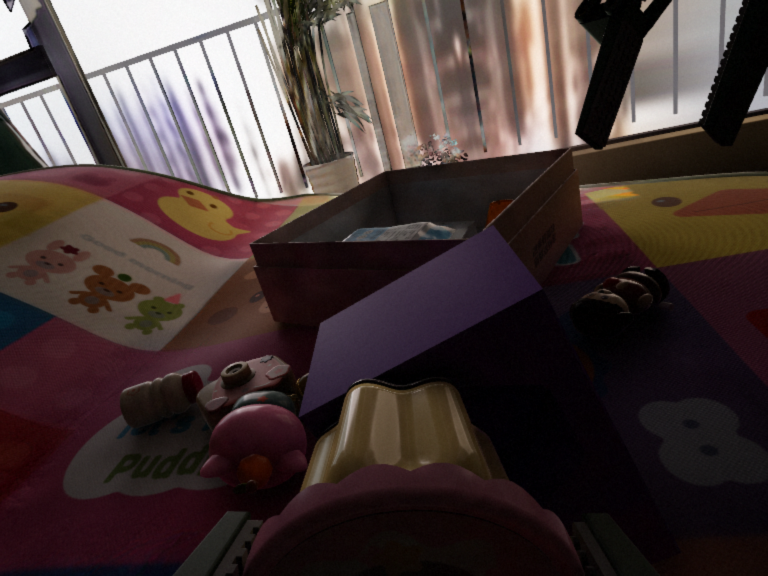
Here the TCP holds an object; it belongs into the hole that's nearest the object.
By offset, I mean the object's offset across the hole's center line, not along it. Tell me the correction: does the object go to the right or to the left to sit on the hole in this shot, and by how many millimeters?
To the right, 19 millimeters
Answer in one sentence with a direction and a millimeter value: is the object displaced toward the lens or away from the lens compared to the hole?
It is displaced 13 mm toward the lens.
